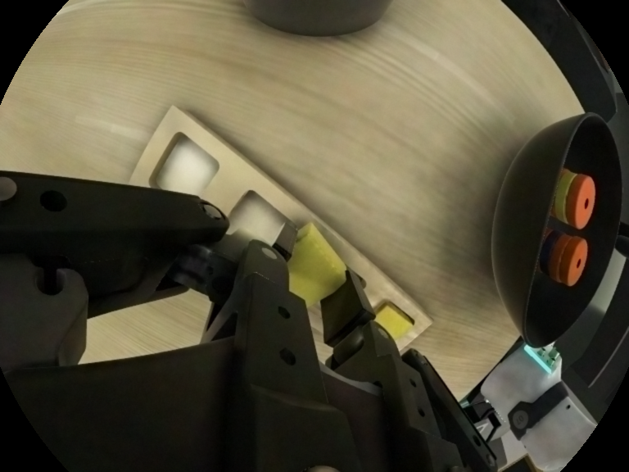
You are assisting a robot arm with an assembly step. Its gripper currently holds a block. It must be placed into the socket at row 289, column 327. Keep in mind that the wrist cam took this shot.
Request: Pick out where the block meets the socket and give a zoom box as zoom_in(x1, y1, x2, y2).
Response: zoom_in(220, 150, 440, 370)
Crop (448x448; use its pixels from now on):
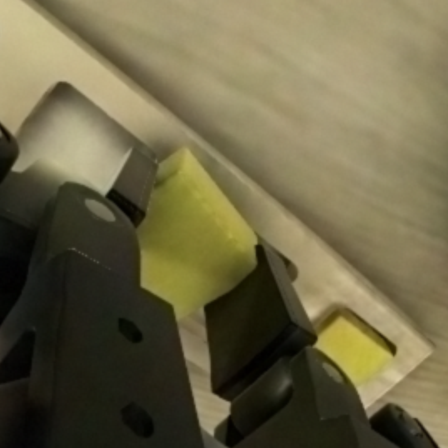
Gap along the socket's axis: 4 mm
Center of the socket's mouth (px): (218, 283)

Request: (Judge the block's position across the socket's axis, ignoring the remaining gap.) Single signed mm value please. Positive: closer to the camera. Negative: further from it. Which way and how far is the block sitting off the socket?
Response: 22

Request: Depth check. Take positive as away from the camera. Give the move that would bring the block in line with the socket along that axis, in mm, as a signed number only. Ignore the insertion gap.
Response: +22
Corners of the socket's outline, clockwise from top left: (216, 202), (304, 271), (218, 351), (130, 293)
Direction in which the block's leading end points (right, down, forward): [0.05, -0.36, 0.93]
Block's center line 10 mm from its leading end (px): (170, 243)
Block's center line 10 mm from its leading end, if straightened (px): (175, 241)
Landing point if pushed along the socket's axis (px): (174, 218)

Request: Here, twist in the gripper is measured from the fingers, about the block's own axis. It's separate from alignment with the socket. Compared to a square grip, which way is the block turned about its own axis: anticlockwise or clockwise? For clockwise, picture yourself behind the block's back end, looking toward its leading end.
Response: Clockwise

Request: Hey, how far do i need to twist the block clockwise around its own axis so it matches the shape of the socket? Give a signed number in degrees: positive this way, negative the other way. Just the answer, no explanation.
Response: -12

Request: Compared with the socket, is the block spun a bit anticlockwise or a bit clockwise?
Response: clockwise

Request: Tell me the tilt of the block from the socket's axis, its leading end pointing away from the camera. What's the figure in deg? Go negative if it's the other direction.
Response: -2
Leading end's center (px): (174, 224)

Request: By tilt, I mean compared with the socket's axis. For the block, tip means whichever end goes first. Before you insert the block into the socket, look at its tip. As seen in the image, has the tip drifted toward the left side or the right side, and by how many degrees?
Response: The right side, 6 degrees

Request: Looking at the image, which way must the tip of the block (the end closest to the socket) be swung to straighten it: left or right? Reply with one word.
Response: left
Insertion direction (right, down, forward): [-0.04, -0.31, 0.95]
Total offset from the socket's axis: 24 mm
